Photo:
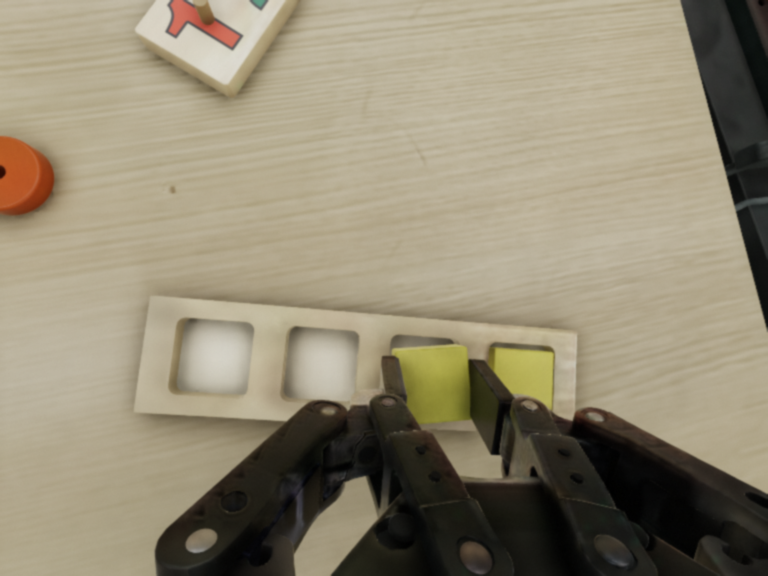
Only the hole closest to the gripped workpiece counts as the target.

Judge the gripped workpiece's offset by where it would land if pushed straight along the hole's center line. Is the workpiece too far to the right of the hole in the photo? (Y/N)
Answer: N

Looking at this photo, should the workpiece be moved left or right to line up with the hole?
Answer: It should be moved right.

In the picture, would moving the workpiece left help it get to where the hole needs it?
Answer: No

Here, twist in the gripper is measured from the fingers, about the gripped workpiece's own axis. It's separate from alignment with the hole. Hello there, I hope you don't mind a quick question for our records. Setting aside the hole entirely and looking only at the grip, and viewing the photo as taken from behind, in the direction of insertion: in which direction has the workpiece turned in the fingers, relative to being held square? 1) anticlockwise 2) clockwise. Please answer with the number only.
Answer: 1

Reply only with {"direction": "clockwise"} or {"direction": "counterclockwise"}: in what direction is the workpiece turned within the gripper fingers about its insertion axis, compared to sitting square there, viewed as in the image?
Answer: {"direction": "counterclockwise"}

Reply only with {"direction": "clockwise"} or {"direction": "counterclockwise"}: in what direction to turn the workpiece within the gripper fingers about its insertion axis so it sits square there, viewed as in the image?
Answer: {"direction": "clockwise"}

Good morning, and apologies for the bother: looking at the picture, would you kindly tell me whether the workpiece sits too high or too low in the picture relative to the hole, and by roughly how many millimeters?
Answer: Too low, by 1 mm

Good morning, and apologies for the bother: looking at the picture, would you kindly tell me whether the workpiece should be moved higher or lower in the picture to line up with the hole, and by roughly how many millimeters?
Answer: Higher, by 1 mm

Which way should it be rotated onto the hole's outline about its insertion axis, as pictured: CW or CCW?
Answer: CW

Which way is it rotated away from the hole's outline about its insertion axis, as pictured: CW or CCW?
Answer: CCW
